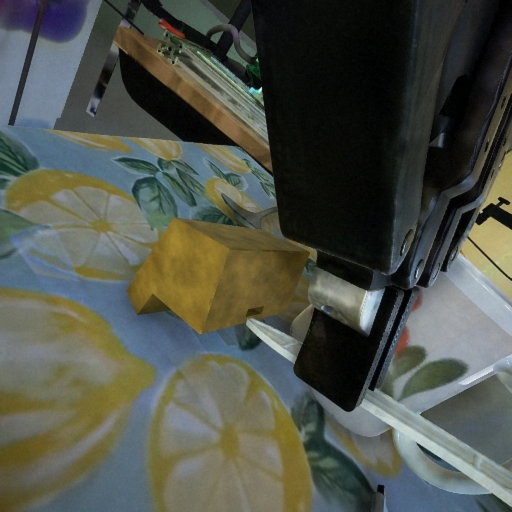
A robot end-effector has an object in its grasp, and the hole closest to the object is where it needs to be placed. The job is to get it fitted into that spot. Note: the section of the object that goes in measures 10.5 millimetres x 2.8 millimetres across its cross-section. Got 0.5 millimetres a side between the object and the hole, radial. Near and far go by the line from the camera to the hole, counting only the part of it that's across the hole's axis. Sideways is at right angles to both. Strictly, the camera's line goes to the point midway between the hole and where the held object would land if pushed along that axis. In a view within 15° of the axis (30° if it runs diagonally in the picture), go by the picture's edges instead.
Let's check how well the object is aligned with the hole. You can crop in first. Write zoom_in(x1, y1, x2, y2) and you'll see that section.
zoom_in(180, 270, 310, 400)
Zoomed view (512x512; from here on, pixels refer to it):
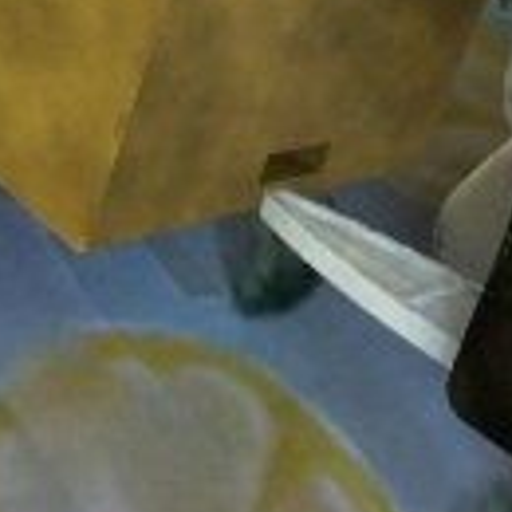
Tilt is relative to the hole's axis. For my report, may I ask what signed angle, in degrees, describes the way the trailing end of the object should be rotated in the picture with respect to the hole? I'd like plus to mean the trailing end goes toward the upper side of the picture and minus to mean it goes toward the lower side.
-3°
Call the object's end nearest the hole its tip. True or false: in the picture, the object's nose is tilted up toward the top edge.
False
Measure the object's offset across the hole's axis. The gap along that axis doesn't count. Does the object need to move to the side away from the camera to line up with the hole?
Yes
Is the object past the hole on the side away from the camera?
No
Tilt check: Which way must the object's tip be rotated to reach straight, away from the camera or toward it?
The tip must be rotated 7° toward the camera.
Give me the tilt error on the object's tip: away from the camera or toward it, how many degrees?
Away from the camera, 7°
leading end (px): x=267, y=199
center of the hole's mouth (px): x=295, y=163
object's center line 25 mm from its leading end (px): x=454, y=318
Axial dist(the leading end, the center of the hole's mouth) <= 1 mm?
yes
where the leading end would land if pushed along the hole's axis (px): x=263, y=196
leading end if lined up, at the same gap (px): x=299, y=166
